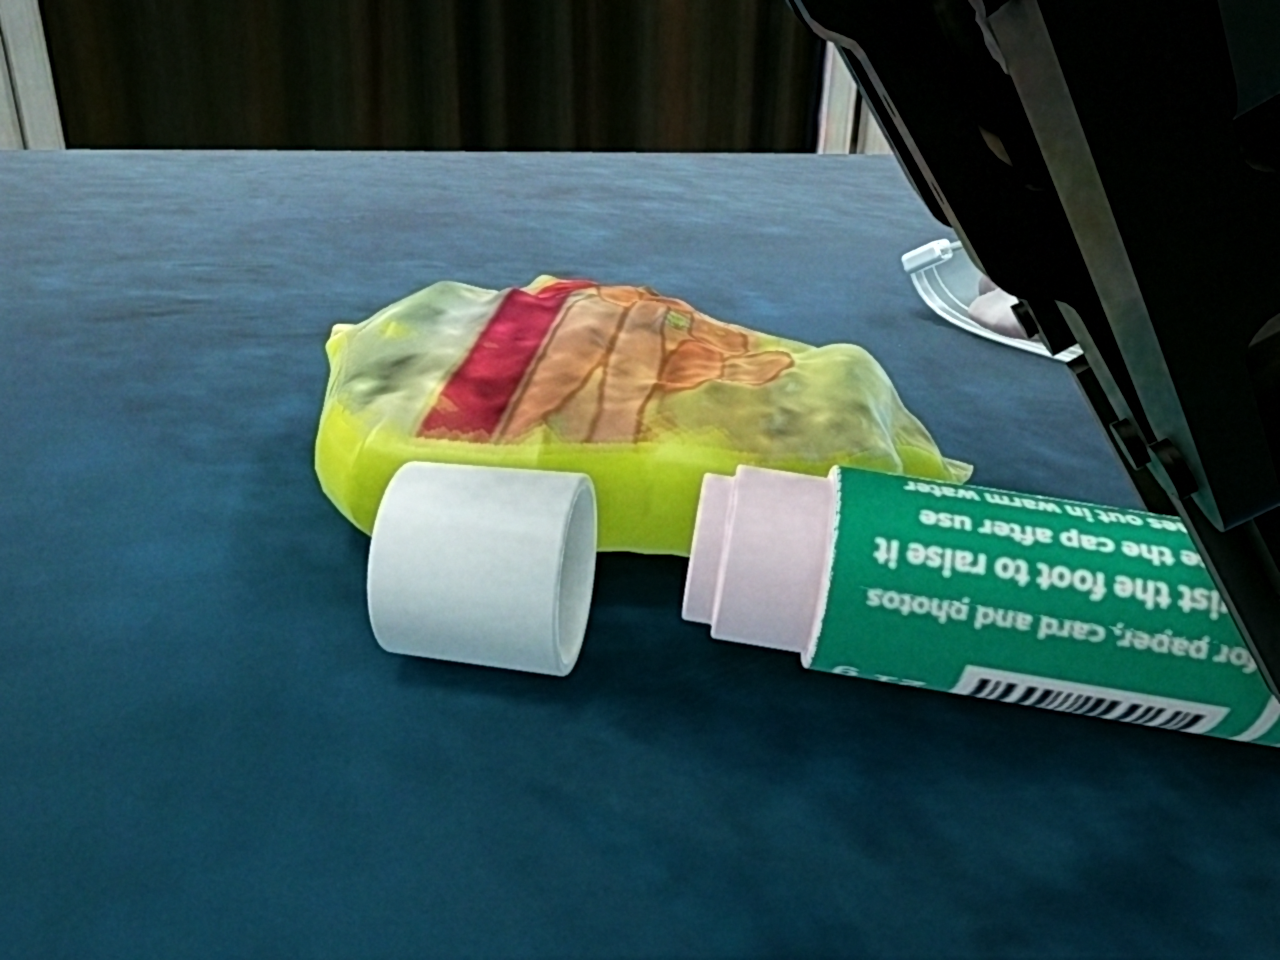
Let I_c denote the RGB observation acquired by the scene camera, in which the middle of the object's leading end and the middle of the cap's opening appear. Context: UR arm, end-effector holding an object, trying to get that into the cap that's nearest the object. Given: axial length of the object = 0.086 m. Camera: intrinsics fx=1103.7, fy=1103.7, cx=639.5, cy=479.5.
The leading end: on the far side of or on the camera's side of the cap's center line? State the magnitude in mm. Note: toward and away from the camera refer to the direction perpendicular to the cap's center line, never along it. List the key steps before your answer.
Leading end at [693, 545], cap at [578, 574]
Gap along the axis ≈ 14.6 mm
Pushed straight in, it lands at [581, 534]
Its miss has a component of 1.1 px towards the camera
Scale that way ≈ 1.35 px/mm
Offset = 1.1 / 1.35 = 0.8 mm
Final answer: 0.8 mm to the camera's side
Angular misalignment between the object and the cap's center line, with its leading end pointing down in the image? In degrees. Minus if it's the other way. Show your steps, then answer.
Leading end at [693, 545]
50 mm back along its center line: [1088, 608]
If it were straight, that would be at [1098, 586]
The difference has a component of 23.3 px down in the image
At about 8.1 px/mm, that's 23.3 / 8.1 = 2.9 mm
Its rear end leans asin(2.9 / 50) = 3° that way, so its leading end points up in the image
Final answer: -3
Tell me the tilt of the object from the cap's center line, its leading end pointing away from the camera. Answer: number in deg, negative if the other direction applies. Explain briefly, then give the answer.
Leading end at [693, 545]
50 mm back along its center line: [1088, 608]
If it were straight, that would be at [1098, 586]
The difference has a component of 6.9 px away from the camera
At about 2.31 px/mm, that's 6.9 / 2.31 = 3.0 mm
Its rear end leans asin(3.0 / 50) = 3° that way, so its leading end points towards the camera
Final answer: -3
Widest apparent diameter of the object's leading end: 148 px
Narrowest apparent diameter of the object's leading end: 3 px
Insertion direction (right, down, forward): [-0.99, -0.09, 0.13]
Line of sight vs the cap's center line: 80 degrees
